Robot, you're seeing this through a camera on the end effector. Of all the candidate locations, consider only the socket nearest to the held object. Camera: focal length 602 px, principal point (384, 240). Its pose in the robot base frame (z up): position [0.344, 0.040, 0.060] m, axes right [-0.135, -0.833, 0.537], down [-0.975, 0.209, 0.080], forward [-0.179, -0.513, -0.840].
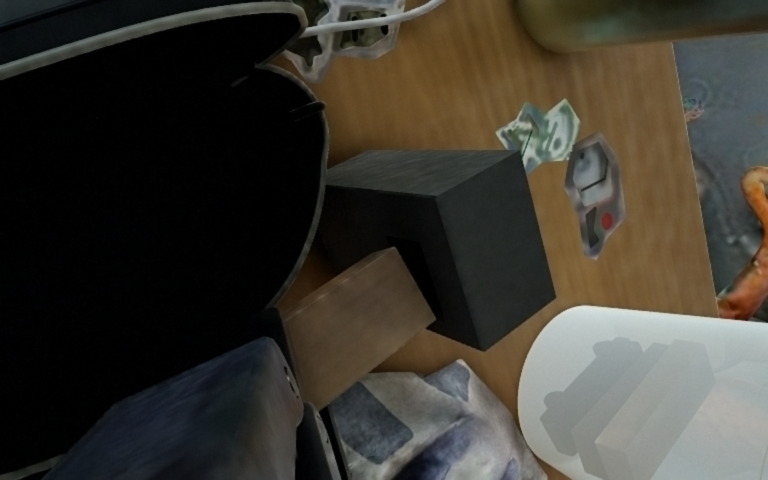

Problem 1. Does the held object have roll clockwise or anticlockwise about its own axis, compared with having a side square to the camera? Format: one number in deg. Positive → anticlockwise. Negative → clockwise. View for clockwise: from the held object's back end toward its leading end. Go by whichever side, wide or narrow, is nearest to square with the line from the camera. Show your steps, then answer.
Across its leading end, its midline runs from (383, 249) to (424, 320)
Square to the camera, that would run from (379, 251) to (428, 318)
So it's rolled about 13° clockwise
Answer: -13

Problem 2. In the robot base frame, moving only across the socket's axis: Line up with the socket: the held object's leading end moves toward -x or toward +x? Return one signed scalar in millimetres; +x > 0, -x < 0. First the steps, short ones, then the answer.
Move toward the bottom of the picture ≈ 0.1 mm, along [-0.88, -0.22, 0.42]
Move further from the camera ≈ 4.9 mm, along [-0.41, -0.10, -0.91]
x: 0.1 × -0.88 + 4.9 × -0.41 = -2.1 mm
Answer: -2.1

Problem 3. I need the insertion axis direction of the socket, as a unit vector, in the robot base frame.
[0.24, -0.97, 0.00]

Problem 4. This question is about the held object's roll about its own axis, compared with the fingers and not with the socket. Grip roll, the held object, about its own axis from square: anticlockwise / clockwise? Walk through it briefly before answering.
Across its leading end, its midline runs from (383, 249) to (424, 320)
Square in the fingers, that would run from (394, 250) to (412, 316)
So it's rolled about 27° anticlockwise
Answer: Anticlockwise

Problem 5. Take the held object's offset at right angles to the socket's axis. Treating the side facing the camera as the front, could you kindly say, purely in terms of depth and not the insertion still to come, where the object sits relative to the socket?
In front of it

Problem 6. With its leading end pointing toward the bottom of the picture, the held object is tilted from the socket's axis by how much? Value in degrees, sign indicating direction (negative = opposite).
-3

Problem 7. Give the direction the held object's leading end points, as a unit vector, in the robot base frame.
[0.29, -0.96, -0.03]

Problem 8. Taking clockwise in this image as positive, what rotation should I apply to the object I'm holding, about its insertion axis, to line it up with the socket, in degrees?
+16°

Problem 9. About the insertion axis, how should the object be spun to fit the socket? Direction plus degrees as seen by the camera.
CW 16°

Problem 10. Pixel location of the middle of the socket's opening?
(415, 278)

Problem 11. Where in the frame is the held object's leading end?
(404, 284)

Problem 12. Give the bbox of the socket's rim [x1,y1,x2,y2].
[385, 235, 445, 322]

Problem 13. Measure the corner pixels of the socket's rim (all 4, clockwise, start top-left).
(385, 235), (419, 242), (445, 322), (411, 309)

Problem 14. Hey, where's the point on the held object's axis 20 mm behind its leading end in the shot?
(352, 321)

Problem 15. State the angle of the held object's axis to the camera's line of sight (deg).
63

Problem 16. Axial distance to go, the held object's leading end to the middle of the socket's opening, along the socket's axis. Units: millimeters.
6.9 mm

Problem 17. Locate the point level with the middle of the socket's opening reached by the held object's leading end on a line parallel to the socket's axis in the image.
(421, 273)
